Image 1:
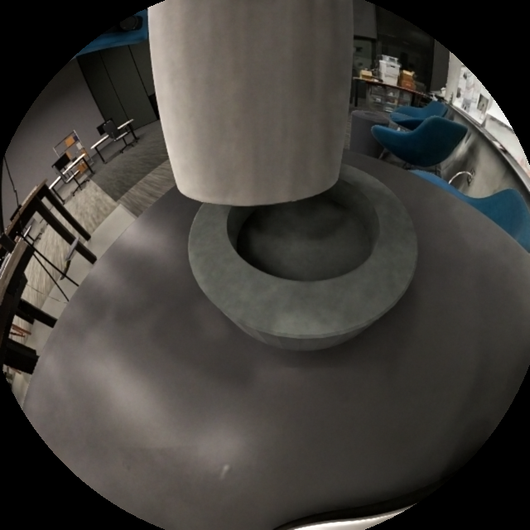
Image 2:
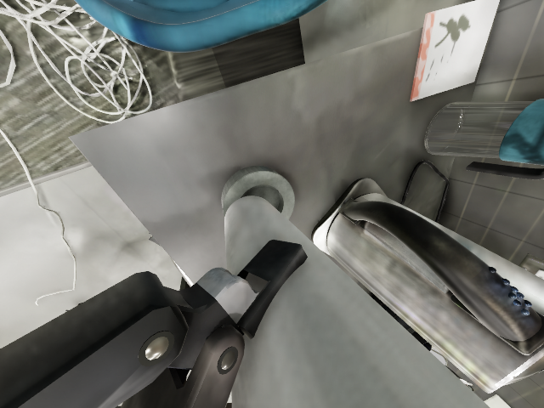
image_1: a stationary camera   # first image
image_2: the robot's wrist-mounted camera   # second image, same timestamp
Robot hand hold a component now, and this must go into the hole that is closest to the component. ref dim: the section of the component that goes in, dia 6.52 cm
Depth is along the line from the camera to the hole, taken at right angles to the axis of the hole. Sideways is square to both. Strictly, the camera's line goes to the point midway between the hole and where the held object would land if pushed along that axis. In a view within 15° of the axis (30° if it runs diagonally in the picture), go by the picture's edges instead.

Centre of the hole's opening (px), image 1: x=303, y=211
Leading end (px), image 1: x=256, y=166
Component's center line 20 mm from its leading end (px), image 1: x=253, y=118
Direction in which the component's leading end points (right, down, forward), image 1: [0.03, 0.65, 0.76]
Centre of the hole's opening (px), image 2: x=261, y=207
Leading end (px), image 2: x=250, y=220
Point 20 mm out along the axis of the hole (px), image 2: x=265, y=214
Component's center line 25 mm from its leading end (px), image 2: x=254, y=228
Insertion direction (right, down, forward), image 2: [-0.33, -0.41, 0.85]
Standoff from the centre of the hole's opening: 18 mm
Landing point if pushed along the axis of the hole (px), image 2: x=248, y=214
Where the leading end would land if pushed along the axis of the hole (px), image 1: x=263, y=198
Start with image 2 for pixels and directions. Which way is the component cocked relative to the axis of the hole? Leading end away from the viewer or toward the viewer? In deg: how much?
11° away
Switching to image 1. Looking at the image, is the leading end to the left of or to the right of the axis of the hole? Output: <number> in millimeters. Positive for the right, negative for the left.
-17
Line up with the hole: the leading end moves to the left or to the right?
Right
